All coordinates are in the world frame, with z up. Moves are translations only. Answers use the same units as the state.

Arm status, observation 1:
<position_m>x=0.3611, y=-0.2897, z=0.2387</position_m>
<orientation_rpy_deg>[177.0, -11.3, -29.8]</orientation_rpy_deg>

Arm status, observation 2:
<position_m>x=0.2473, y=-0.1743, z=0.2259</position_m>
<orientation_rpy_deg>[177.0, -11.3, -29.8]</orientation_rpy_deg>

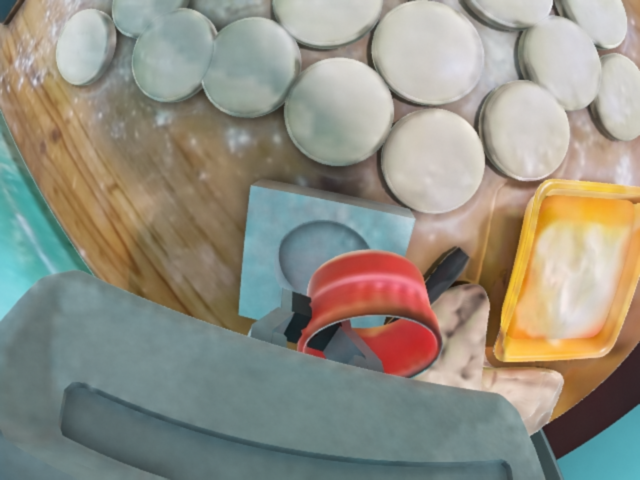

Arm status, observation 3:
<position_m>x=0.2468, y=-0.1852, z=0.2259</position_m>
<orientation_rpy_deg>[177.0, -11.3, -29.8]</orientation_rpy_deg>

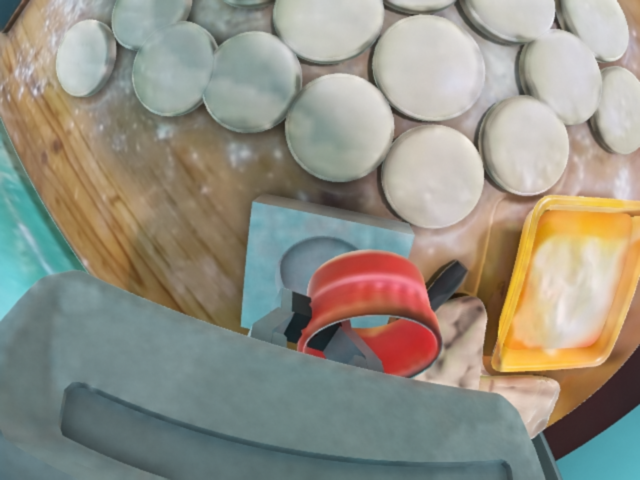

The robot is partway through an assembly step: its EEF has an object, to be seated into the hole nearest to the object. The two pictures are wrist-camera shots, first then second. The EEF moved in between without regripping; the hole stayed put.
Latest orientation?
[177.0, -11.3, -29.8]
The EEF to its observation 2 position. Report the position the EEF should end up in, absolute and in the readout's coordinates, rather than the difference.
x=0.2473, y=-0.1743, z=0.2259
